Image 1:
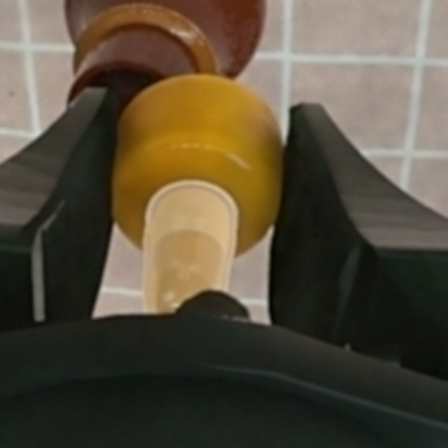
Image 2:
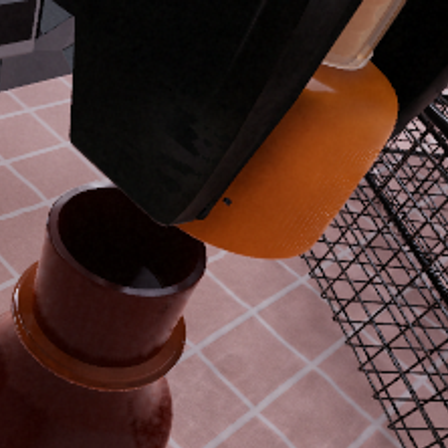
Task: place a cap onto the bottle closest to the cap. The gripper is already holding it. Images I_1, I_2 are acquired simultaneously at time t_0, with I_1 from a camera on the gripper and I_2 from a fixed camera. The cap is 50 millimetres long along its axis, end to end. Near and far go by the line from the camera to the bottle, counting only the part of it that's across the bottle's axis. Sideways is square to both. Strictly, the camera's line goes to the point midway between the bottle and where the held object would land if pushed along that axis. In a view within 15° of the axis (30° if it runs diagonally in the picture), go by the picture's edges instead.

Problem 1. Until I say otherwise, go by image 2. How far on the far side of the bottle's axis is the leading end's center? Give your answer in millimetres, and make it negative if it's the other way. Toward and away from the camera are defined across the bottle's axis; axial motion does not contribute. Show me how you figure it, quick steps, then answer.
Image 2: leading end at (220, 188), bottle at (129, 234)
Image 1: leading end at (199, 146), bottle at (126, 115)
Let g be the gap along the axis, d the offset away from image 2's camera, and s the offset to the right in image 2
s ≈ 9.5 mm
In image 2 it looks 11.2 mm out along the axis: 0.79 g + 0.61 d - 0.04 s = 11.2
In image 1 it looks 0.8 mm out along the axis: 0.55 g - 0.62 d + 0.56 s = 0.8
Solving: g = 5.4 mm, d = 12.0 mm
So: 12.0
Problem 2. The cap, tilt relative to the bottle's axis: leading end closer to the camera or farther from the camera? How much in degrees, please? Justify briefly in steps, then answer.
If it were straight, the cap would be seen about 59° from end-on
It's seen about 64° from end-on
Its back end leans 64 - 59 = 5° farther from the camera, so its leading end points closer to the camera
So: Closer, 5°
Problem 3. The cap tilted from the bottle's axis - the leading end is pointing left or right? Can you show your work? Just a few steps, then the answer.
Leading end at (220, 188)
10 mm back along its center line: (256, 127)
If it were straight, that would be at (252, 128)
The difference has a component of 3.9 px right
At about 7.31 px/mm, that's 3.9 / 7.31 = 0.5 mm
Its back end leans asin(0.5 / 10) = 3° that way, so its leading end points left
So: Left
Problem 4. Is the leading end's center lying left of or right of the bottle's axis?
Right
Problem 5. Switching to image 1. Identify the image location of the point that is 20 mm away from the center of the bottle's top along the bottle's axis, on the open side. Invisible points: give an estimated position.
(105, 173)
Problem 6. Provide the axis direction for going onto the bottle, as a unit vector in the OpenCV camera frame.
[0.19, -0.42, 0.88]
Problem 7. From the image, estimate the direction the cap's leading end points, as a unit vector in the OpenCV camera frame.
[0.11, -0.44, 0.89]
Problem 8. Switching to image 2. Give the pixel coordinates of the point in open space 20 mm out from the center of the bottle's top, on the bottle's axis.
(179, 107)
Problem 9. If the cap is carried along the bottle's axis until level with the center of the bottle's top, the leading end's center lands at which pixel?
(206, 216)
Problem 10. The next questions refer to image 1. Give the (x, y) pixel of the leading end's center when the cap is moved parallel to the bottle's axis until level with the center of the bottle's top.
(202, 131)
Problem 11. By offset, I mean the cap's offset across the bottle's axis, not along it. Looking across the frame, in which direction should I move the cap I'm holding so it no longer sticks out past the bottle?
To the left.
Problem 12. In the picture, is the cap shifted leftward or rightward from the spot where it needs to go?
It's shifted rightward.
